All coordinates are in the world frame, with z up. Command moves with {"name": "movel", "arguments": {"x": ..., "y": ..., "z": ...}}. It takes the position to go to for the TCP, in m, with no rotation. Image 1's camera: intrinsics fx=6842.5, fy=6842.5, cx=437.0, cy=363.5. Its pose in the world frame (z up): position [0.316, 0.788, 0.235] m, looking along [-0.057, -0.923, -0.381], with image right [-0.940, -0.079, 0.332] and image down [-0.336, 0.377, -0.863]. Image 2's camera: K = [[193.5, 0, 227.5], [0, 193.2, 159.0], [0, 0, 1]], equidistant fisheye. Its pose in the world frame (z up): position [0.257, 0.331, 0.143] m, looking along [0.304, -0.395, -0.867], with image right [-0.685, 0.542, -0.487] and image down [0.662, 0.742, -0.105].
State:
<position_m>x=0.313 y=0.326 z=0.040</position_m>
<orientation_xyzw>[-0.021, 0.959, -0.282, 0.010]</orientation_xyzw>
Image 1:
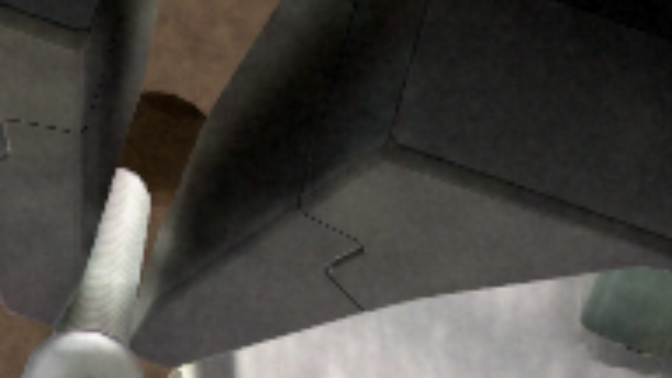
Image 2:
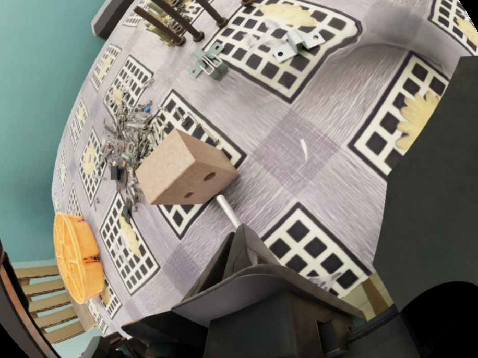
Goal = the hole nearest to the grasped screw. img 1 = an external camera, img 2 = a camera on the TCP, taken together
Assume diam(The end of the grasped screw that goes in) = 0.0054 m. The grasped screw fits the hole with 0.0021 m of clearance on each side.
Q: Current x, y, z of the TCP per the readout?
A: x=0.313 y=0.326 z=0.040

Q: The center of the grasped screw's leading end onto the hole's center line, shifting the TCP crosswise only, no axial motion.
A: {"name": "movel", "arguments": {"x": 0.311, "y": 0.326, "z": 0.039}}

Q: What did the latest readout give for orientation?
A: [-0.021, 0.959, -0.282, 0.010]
